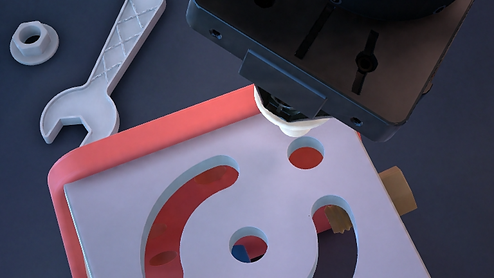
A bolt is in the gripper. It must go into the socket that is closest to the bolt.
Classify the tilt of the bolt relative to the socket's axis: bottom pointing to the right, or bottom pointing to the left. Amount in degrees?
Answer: 5° left
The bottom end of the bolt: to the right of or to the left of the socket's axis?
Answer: left
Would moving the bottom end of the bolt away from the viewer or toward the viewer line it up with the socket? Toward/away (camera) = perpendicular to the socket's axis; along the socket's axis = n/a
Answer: toward
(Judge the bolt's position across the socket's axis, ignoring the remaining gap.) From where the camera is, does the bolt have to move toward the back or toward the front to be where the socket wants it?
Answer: front
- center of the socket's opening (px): x=305, y=152
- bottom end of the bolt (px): x=295, y=124
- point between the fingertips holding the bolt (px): x=293, y=81
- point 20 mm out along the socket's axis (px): x=304, y=129
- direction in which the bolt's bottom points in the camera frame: [0.00, 0.46, 0.89]
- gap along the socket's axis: 18 mm
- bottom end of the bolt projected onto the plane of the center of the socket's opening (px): x=296, y=145
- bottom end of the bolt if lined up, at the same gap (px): x=304, y=131
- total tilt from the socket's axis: 5°
